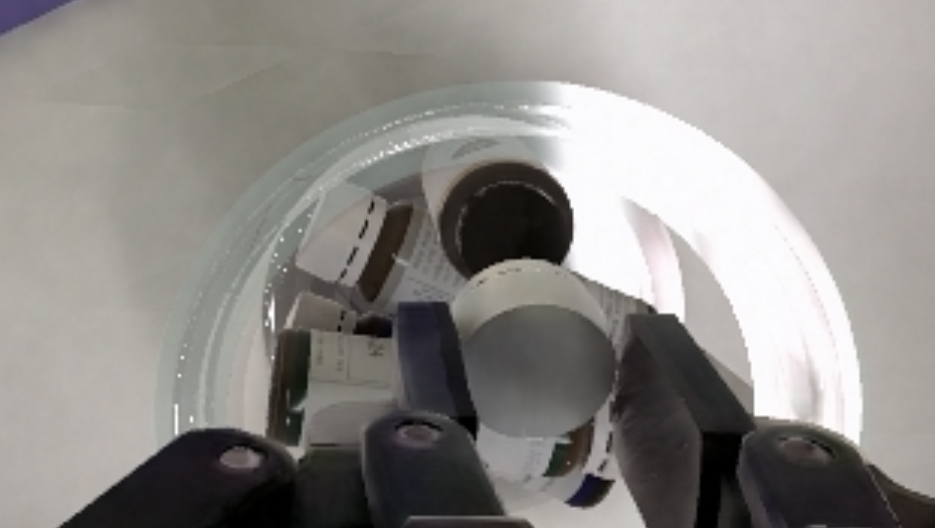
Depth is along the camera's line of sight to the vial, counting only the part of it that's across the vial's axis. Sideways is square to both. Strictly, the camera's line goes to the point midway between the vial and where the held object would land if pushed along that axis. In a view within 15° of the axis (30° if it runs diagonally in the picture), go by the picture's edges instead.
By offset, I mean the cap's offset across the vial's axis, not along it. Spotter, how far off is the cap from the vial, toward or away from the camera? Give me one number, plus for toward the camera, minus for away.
-2 mm
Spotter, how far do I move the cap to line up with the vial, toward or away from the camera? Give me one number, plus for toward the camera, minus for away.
+2 mm
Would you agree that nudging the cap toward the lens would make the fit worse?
No
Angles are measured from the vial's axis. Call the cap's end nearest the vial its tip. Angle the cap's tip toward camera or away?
away
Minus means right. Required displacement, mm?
-5 mm
